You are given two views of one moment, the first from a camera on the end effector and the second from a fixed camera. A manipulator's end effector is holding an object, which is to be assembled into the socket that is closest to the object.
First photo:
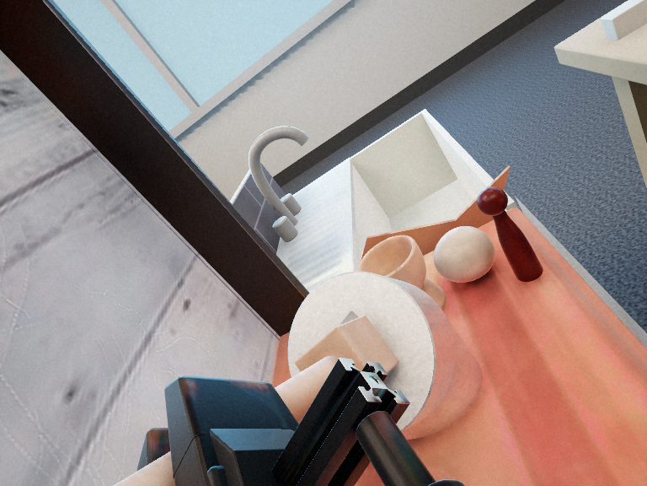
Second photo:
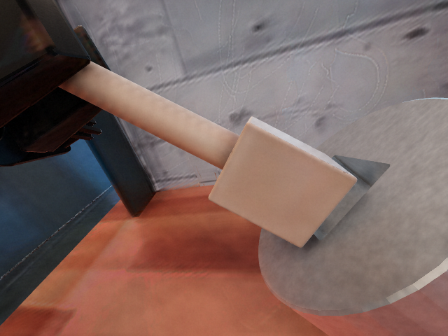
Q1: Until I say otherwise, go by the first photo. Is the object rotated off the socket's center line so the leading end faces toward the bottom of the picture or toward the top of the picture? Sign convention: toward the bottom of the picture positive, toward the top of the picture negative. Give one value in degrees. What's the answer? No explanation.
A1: -10
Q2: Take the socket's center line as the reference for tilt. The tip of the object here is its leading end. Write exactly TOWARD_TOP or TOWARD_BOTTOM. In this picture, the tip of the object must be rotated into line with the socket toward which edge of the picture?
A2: TOWARD_BOTTOM
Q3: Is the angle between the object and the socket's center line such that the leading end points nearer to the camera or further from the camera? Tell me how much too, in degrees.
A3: 4° further
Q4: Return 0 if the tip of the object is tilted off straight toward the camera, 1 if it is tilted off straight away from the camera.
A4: 1
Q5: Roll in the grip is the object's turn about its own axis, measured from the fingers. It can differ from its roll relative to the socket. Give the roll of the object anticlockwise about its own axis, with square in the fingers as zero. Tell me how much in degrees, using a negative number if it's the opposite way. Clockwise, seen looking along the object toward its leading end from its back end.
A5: -18
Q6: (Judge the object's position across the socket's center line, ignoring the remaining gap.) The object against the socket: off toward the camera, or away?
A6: toward the camera
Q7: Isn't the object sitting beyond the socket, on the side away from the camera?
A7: No
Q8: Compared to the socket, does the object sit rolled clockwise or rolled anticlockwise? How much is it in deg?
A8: 13° clockwise
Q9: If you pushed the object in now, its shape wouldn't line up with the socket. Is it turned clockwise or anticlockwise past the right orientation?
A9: It's turned clockwise past it.
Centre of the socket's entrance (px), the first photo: (353,353)
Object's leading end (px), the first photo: (362,353)
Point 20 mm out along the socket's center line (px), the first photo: (333,355)
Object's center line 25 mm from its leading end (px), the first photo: (340,367)
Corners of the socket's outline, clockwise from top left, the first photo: (351,309), (393,352), (355,398), (317,353)
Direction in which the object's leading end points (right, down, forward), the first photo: [0.44, 0.01, 0.90]
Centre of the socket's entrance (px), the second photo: (328,190)
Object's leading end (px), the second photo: (315,197)
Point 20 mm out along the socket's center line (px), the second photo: (287,157)
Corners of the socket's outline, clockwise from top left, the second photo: (334,154), (392,164), (320,241), (289,206)
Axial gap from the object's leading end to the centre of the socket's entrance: 5.0 mm
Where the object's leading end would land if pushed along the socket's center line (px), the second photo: (326,205)
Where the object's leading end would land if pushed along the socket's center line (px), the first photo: (366,352)
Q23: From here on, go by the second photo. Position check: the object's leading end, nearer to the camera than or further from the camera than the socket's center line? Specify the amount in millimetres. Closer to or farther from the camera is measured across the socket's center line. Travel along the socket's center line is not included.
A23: 5.6 mm nearer
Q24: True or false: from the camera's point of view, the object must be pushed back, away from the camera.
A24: True
